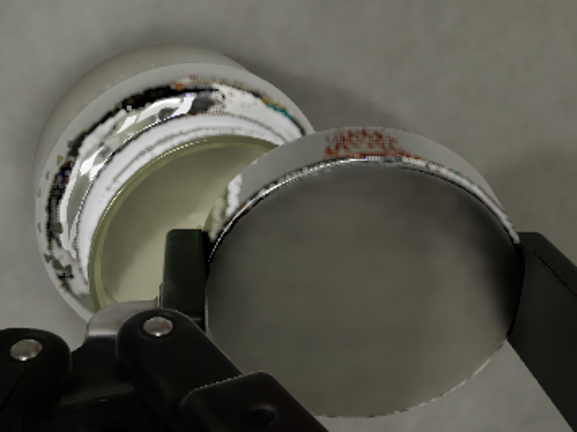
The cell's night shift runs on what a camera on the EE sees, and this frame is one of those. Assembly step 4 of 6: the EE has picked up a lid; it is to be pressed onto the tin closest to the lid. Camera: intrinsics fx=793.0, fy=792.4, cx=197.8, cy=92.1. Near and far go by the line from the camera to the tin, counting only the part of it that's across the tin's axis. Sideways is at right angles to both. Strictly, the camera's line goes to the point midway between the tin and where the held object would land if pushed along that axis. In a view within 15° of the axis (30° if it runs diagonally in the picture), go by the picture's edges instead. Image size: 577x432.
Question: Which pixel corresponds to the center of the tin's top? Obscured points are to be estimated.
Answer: (219, 260)
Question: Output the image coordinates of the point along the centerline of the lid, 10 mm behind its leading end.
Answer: (358, 293)
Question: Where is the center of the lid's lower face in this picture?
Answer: (350, 262)
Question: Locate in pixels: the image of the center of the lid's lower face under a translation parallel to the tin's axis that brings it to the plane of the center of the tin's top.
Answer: (306, 214)
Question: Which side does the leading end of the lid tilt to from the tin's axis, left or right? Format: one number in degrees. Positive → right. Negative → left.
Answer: 18
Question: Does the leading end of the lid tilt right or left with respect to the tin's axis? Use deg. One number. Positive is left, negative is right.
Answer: -18
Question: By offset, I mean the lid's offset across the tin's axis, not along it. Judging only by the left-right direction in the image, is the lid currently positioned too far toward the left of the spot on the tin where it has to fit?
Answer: No
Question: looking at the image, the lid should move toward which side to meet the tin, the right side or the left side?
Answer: the left side
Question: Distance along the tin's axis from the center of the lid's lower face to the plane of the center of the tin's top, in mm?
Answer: 24.0 mm
